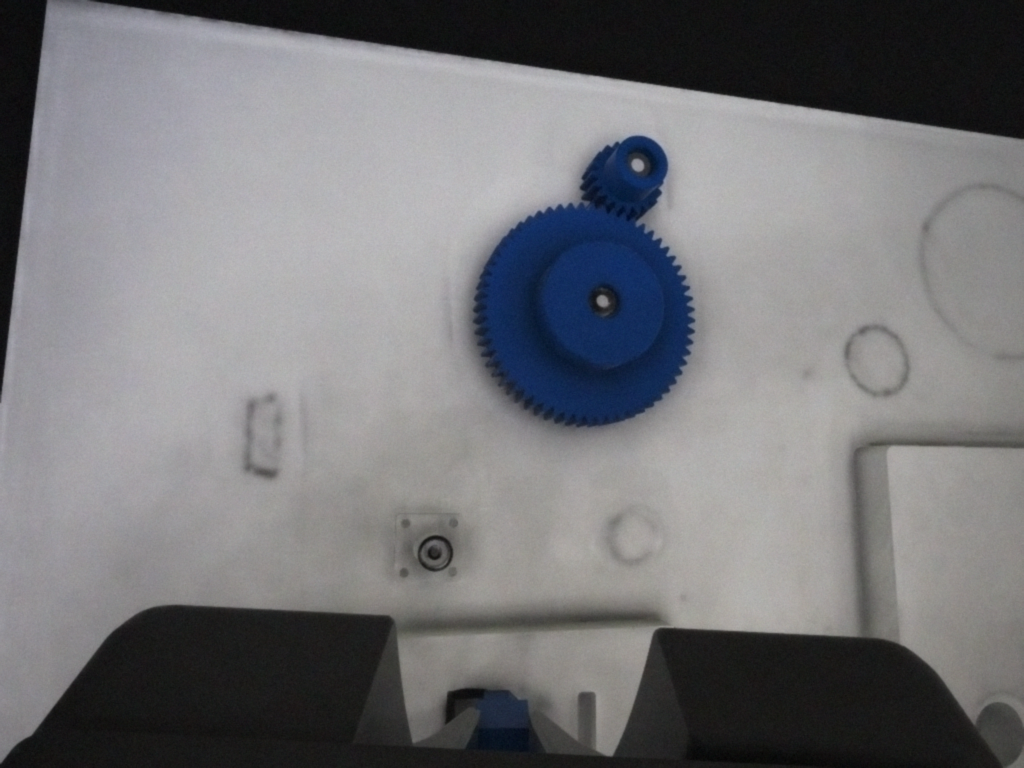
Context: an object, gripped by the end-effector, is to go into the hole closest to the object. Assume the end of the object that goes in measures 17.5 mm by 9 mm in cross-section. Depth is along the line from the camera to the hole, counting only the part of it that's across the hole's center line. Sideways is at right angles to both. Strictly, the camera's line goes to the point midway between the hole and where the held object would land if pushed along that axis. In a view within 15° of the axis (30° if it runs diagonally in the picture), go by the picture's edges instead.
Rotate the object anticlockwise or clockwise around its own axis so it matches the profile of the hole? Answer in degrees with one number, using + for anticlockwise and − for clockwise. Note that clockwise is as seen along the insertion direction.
-1
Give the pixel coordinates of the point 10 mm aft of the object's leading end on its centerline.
(502,746)
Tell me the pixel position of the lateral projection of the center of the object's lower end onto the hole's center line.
(476,742)
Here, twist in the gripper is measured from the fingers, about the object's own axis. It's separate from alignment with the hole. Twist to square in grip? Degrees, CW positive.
+3°
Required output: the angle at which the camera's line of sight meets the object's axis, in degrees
23
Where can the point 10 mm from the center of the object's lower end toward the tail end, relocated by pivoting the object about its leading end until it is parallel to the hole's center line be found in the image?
(512,742)
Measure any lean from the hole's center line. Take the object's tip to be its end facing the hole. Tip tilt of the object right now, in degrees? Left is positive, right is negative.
-13°
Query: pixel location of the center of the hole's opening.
(474,738)
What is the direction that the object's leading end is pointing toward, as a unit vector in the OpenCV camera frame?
[0.00, 0.07, 1.00]
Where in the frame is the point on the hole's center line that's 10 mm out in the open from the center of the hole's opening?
(482,754)
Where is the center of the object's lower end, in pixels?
(503,727)
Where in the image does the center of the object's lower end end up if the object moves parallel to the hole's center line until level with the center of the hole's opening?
(501,723)
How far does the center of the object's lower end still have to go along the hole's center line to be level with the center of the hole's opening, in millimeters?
2.5 mm
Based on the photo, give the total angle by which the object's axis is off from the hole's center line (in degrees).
13
